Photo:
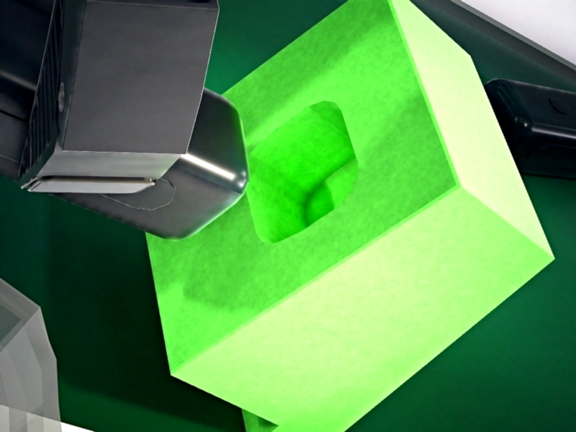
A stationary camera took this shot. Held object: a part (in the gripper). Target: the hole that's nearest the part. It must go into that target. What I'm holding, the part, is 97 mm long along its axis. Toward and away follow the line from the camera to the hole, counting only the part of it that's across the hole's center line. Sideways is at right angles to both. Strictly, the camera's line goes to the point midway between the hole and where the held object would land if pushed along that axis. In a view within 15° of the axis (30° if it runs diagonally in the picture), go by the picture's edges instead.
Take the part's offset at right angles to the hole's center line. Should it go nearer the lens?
Yes
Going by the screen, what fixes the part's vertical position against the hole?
Bring it higher
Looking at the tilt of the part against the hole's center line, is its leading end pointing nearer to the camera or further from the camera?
Nearer
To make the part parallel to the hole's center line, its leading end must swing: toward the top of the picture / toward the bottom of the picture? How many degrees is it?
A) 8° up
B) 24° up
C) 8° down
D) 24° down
C
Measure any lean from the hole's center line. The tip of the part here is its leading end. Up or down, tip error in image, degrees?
Up 8°
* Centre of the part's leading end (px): (213, 176)
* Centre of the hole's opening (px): (298, 171)
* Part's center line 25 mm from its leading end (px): (135, 142)
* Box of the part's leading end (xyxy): [173, 104, 256, 248]
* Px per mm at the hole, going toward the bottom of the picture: 3.9
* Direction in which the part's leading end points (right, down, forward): [0.72, 0.31, 0.62]
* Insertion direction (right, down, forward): [0.61, 0.39, 0.68]
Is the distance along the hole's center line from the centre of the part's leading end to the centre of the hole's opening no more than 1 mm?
No
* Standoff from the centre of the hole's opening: 17 mm
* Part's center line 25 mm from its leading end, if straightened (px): (145, 133)
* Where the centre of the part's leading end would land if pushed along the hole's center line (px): (254, 202)
